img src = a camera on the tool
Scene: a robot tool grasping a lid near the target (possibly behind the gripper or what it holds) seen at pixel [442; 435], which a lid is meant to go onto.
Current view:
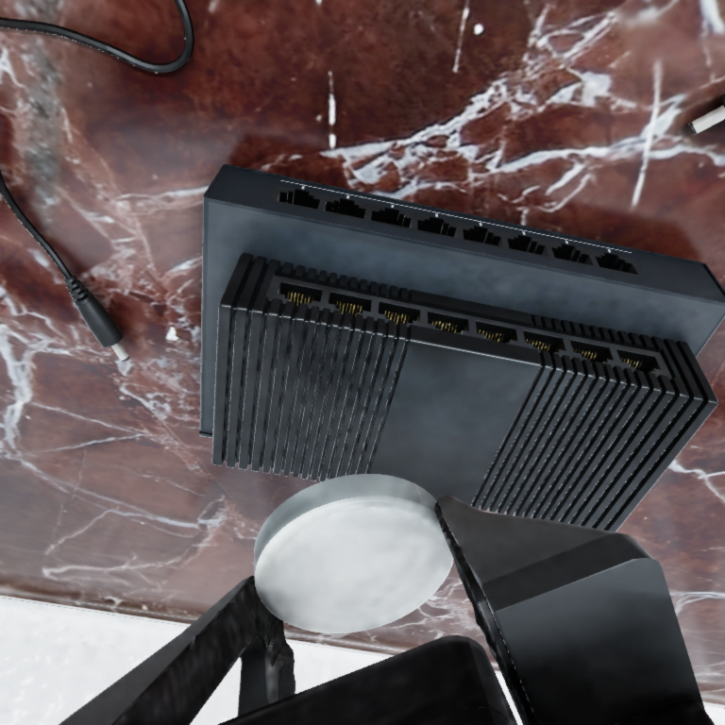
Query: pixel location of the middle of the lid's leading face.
(352, 544)
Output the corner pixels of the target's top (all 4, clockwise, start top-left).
(217, 300), (722, 400), (613, 536), (210, 463)
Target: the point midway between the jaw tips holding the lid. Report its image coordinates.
(359, 560)
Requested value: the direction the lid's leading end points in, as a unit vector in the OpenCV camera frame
[-0.18, -0.53, 0.83]
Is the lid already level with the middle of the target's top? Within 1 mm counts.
no
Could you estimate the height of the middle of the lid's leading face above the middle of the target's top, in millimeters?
42.9 mm
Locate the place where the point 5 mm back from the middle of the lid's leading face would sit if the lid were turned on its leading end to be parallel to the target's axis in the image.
(350, 562)
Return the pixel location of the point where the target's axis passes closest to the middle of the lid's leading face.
(448, 560)
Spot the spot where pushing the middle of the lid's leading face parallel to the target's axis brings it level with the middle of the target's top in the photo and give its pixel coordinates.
(364, 421)
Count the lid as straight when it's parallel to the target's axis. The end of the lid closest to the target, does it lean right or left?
It leans left.
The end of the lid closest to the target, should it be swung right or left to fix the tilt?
It should be swung right.
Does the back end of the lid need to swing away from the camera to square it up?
Yes
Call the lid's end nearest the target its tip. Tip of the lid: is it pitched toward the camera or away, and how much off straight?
Away, 7°
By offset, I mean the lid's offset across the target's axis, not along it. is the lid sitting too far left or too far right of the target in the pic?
too far left
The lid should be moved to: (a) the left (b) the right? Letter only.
b
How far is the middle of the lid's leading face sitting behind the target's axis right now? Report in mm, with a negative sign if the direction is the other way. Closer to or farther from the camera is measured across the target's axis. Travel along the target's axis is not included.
-4.6
